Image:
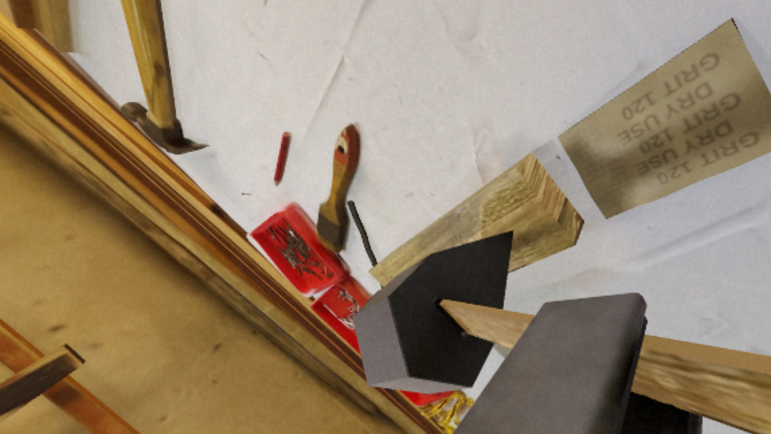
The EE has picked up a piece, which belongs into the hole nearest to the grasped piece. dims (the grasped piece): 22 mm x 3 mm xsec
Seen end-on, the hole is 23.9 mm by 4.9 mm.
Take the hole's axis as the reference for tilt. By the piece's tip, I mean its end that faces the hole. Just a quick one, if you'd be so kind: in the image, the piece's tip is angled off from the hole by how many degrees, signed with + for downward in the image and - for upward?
-14°
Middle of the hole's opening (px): (451, 317)
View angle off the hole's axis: 38 deg

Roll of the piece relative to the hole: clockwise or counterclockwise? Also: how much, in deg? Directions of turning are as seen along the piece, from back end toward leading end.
4 deg counterclockwise
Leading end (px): (456, 316)
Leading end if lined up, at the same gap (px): (459, 314)

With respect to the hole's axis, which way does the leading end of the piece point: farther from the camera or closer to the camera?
Farther

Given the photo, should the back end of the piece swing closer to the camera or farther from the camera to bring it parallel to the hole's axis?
Farther

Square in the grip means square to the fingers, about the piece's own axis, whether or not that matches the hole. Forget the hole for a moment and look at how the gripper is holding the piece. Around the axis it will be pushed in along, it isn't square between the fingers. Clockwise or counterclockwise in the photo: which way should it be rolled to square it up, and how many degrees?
clockwise, 8 degrees

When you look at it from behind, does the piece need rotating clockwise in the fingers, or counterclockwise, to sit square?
clockwise
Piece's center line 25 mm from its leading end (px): (481, 323)
